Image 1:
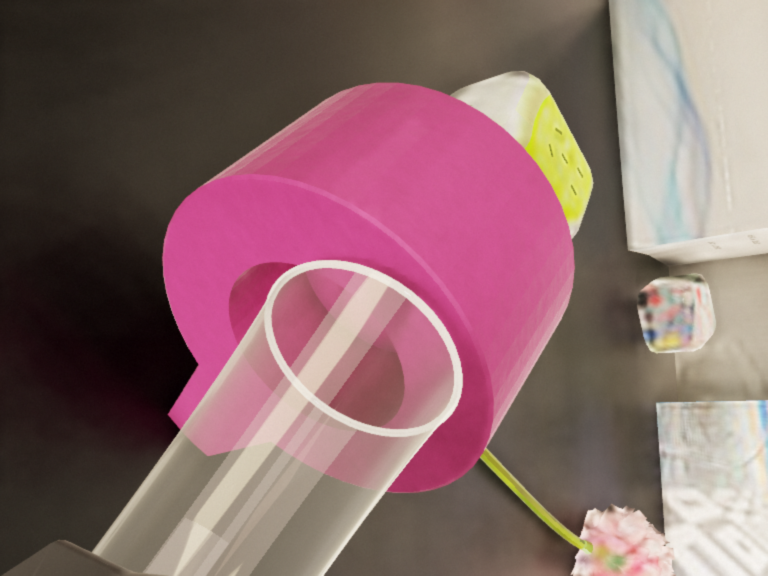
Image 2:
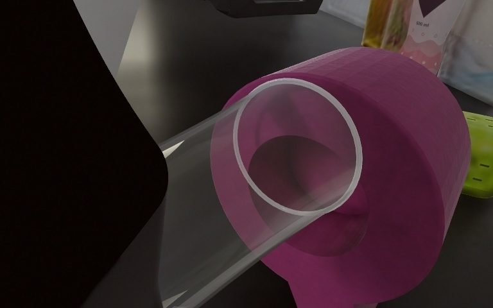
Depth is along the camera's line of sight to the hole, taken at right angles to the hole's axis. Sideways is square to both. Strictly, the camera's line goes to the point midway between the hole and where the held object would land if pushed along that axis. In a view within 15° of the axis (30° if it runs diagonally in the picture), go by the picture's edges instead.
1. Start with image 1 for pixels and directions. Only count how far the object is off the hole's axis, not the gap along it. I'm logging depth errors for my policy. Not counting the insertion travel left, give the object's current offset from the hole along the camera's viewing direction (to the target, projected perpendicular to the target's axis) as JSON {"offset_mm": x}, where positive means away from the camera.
{"offset_mm": -22.1}
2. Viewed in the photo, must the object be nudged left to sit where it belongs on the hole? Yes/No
Yes
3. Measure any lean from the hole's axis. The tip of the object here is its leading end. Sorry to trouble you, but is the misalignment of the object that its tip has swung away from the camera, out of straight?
Yes
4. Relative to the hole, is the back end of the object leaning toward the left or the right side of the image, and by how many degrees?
Toward the right side, 3 degrees
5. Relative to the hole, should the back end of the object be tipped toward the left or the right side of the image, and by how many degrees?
Toward the left side, 3 degrees
